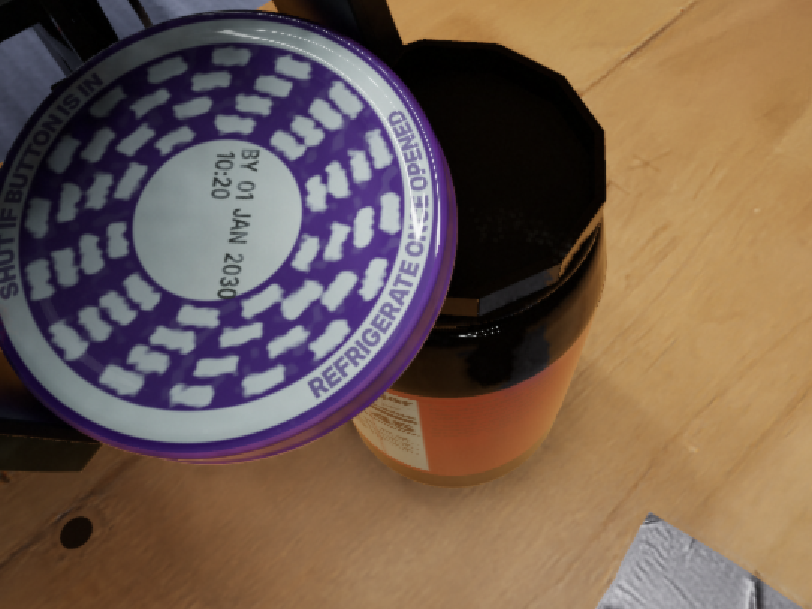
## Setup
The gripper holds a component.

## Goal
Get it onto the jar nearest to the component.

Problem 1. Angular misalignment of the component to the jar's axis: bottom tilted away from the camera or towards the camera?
Away
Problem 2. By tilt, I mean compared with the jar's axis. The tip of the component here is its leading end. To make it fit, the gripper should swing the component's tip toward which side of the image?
Left
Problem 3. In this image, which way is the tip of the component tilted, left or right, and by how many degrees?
Right, 7 degrees
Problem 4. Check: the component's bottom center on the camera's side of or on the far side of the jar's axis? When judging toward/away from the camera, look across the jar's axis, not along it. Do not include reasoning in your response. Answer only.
Camera's side
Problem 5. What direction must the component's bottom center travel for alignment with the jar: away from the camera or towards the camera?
Away
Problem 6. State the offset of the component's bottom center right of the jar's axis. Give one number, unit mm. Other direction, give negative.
-37
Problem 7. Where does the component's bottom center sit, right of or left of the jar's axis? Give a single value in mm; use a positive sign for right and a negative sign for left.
-37
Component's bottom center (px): (235, 232)
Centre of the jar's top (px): (446, 154)
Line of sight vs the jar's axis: 38 degrees
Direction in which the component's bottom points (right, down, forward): [0.04, 0.27, 0.96]
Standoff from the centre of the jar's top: 14 mm
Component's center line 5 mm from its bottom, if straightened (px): (225, 214)
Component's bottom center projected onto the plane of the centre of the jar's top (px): (259, 275)
